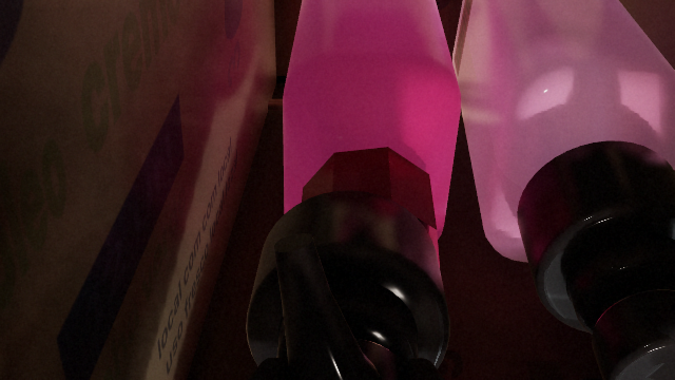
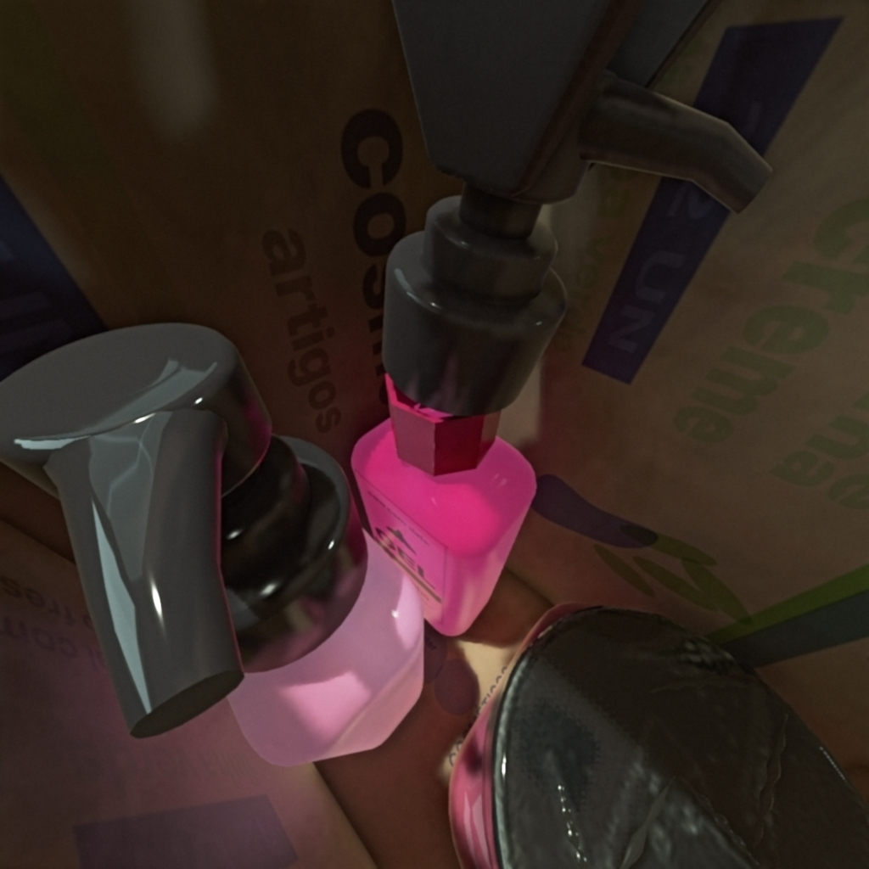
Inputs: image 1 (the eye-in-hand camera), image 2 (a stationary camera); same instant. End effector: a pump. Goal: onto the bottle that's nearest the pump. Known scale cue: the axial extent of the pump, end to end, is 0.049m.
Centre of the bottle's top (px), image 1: (369, 258)
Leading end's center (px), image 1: (348, 272)
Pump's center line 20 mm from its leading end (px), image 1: (347, 329)
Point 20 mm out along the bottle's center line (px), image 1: (370, 332)
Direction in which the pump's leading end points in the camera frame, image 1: [0.02, -0.40, 0.92]
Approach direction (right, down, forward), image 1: [0.02, -0.58, 0.81]
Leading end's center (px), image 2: (455, 359)
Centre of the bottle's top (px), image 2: (444, 380)
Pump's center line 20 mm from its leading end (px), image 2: (478, 281)
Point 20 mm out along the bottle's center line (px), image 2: (448, 299)
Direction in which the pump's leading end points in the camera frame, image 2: [-0.17, 0.58, 0.80]
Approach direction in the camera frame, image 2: [-0.01, 0.69, 0.72]
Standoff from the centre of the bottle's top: 3.9 mm
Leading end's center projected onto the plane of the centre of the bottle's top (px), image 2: (454, 372)
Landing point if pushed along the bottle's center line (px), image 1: (349, 259)
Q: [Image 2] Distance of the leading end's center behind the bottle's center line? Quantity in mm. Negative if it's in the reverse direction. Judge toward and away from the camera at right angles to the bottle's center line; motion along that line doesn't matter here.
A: 3.5
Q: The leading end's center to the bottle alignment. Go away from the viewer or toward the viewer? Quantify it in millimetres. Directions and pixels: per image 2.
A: 3.5 mm toward
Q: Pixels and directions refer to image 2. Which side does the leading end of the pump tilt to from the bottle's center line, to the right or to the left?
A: Left
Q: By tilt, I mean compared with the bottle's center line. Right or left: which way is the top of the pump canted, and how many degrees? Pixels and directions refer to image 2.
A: Right, 10 degrees
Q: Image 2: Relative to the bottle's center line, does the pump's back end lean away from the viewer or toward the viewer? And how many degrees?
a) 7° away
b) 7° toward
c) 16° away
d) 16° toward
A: b
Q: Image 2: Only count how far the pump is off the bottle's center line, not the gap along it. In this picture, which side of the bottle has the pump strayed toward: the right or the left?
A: It has strayed toward the right.
